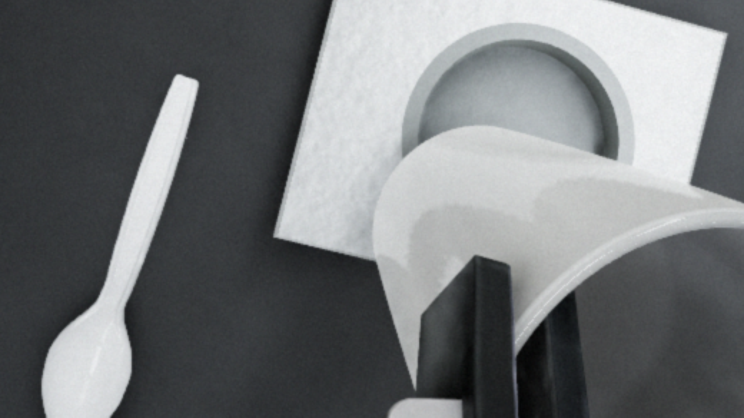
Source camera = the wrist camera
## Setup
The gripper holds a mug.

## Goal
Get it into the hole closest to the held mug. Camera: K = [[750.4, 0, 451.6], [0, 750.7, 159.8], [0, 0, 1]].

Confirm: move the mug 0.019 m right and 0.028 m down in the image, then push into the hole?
Not yet. That move goes the wrong way. Swing the mug's rear end 11° left and 11° up in the image, pivoting on its leading end. Move the mug 0.019 m right and 0.028 m up in the image. Then guide it straight in.
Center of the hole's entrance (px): (519, 141)
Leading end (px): (473, 226)
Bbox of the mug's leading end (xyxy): [372, 125, 567, 321]
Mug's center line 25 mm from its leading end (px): (497, 250)
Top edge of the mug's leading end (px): (479, 124)
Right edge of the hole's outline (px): (619, 141)
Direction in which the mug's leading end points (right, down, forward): [-0.27, -0.21, 0.94]
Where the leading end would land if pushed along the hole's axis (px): (467, 220)
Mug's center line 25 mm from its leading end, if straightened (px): (482, 234)
